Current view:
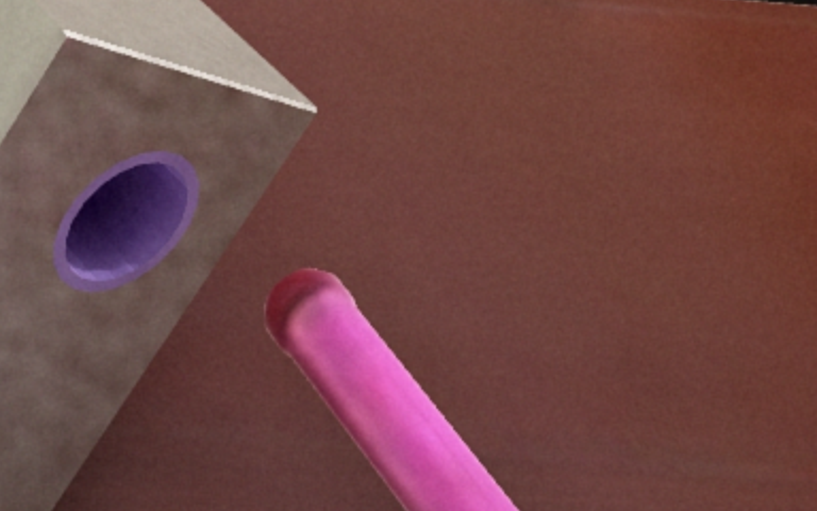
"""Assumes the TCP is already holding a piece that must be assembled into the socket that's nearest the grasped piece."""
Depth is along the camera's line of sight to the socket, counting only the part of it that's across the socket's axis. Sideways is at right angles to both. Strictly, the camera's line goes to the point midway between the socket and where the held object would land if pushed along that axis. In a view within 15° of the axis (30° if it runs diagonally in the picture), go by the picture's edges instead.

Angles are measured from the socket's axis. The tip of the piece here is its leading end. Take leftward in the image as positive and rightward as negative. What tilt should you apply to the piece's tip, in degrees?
5°

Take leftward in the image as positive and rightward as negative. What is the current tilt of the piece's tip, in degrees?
-5°

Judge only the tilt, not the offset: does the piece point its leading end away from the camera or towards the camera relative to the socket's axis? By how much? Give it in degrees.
2° towards

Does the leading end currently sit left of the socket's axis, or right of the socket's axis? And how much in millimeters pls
7 mm right

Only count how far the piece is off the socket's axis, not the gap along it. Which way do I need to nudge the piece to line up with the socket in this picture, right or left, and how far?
Left, 7 mm

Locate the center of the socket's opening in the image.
[127, 222]

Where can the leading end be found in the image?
[293, 292]

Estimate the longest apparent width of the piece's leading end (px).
86

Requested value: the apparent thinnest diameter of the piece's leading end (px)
45

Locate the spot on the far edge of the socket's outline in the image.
[157, 253]

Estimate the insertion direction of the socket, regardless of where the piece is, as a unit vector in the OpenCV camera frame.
[-0.53, -0.54, 0.65]

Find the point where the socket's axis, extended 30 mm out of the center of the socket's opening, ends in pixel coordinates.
[321, 434]

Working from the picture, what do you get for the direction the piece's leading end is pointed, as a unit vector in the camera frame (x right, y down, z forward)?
[-0.47, -0.62, 0.63]

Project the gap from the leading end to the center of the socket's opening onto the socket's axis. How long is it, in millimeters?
16 mm

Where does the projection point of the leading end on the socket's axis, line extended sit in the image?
[227, 332]

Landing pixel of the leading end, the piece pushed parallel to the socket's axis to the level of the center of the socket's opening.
[190, 186]

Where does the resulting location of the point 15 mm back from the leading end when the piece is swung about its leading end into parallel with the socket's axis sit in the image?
[398, 402]
